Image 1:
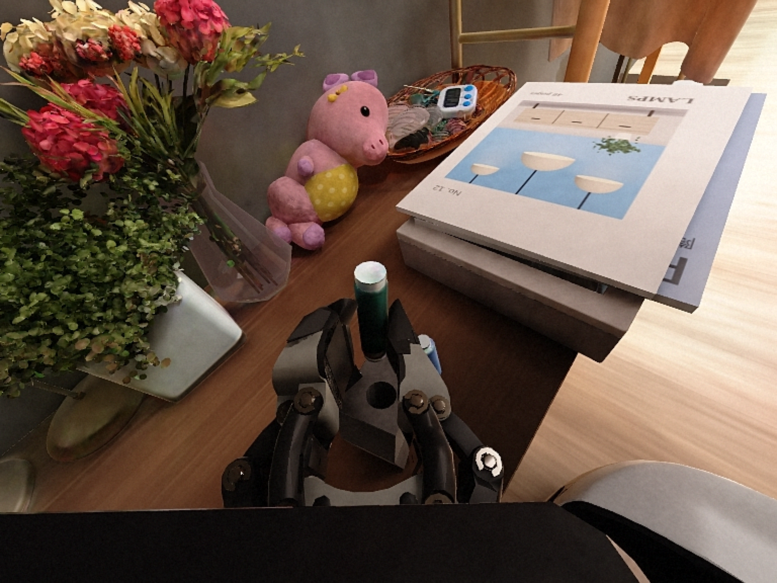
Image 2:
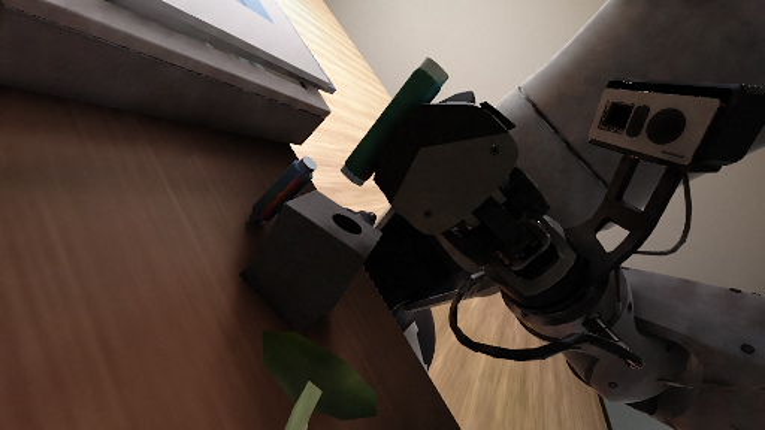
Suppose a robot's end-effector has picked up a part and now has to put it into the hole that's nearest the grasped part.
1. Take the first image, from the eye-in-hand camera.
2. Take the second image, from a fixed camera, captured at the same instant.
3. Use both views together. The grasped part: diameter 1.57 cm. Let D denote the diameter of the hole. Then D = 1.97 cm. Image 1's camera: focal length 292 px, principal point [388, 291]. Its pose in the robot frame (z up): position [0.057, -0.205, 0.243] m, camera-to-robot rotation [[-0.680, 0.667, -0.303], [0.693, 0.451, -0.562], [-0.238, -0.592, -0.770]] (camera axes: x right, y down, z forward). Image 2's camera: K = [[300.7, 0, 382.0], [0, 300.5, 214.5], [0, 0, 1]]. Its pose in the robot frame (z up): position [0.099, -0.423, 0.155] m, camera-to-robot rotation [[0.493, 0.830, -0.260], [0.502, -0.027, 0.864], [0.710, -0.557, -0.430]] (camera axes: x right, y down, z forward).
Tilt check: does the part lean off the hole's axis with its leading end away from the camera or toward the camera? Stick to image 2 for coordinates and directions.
Toward
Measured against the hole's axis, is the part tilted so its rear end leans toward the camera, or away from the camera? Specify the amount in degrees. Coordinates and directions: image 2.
Away, 3 degrees
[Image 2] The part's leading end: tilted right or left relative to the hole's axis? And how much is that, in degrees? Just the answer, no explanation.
Left, 8 degrees
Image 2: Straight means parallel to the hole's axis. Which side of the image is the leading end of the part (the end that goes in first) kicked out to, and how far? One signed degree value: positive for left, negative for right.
8°
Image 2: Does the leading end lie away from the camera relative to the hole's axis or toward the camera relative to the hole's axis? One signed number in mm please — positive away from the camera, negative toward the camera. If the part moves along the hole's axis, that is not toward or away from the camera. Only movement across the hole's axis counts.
-6.5
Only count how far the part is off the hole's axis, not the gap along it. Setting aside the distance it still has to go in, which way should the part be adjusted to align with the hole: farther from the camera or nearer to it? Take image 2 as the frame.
Farther
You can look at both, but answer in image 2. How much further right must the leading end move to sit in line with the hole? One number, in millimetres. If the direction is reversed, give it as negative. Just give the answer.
11.0
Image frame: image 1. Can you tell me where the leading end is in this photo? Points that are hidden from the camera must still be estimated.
[375, 352]
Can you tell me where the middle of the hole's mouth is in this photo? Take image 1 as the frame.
[381, 394]
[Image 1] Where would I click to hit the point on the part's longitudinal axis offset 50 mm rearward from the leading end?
[371, 297]
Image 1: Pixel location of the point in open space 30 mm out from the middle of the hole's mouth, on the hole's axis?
[380, 365]
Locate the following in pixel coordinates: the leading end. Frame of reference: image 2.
[351, 177]
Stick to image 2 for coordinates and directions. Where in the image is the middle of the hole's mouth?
[347, 223]
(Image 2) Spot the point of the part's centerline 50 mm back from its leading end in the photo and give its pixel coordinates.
[413, 98]
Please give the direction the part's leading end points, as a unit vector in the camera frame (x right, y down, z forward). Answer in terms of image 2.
[-0.63, 0.73, 0.26]
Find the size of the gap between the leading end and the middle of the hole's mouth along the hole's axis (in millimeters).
27.0 mm
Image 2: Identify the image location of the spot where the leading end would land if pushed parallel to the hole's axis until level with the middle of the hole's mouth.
[328, 218]
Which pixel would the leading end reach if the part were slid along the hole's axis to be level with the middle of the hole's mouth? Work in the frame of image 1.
[376, 378]
